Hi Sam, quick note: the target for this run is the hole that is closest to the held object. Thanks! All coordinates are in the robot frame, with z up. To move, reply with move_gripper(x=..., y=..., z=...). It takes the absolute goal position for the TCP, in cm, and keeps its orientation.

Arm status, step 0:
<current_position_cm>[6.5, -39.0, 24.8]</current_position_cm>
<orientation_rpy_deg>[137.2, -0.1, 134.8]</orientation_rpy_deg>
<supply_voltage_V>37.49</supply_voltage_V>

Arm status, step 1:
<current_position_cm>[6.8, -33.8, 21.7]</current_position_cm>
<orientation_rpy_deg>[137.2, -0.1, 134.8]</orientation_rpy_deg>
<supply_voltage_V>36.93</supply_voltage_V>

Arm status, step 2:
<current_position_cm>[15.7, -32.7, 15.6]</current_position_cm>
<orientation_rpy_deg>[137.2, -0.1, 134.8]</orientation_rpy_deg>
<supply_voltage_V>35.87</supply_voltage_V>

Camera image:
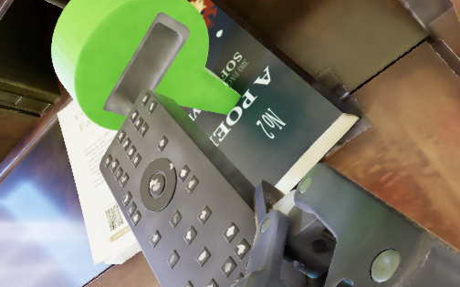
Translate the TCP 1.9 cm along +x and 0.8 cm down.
move_gripper(x=17.6, y=-32.7, z=14.8)

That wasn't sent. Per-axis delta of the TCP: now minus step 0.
[9.2, 6.3, -9.2]

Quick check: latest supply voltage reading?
35.87 V

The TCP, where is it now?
[15.7, -32.7, 15.6]
